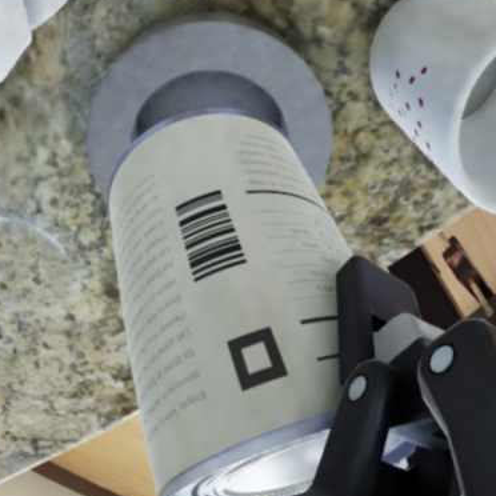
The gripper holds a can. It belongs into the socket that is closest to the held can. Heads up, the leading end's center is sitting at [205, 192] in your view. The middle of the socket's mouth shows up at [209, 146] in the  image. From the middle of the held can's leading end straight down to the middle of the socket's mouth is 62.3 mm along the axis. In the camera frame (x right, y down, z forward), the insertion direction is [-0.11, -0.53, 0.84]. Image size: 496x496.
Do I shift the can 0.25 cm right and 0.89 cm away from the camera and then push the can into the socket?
No. Swing the can's rear end 11° left and 12° towards the camera, pivoting on its leading end. Then make that move, and guide it straight in.
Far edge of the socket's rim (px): [212, 214]
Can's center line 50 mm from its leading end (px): [239, 294]
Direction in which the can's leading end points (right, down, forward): [-0.29, -0.68, 0.68]
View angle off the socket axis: 24°
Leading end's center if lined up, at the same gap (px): [212, 211]
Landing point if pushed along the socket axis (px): [204, 130]
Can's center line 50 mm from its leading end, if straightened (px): [208, 274]
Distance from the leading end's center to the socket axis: 0.93 cm
